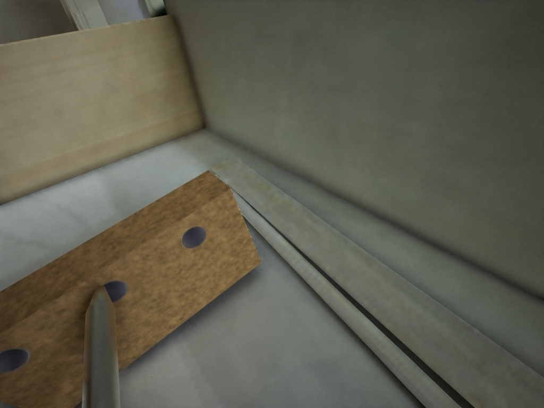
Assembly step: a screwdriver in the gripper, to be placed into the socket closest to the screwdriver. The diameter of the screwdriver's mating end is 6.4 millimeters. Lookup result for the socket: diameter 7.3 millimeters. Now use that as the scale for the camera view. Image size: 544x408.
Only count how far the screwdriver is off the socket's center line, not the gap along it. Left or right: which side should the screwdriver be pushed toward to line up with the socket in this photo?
right
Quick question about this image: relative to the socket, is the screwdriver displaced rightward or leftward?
It's displaced leftward.
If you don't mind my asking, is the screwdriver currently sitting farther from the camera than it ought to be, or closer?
closer
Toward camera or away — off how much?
4.0 mm toward the camera.
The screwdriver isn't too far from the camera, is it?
No, it isn't.
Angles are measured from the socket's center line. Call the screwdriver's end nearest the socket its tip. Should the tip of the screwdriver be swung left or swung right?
It should be swung left.
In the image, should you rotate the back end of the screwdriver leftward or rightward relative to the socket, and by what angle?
Rightward, 9°
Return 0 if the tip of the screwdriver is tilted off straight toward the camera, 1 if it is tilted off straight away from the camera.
0
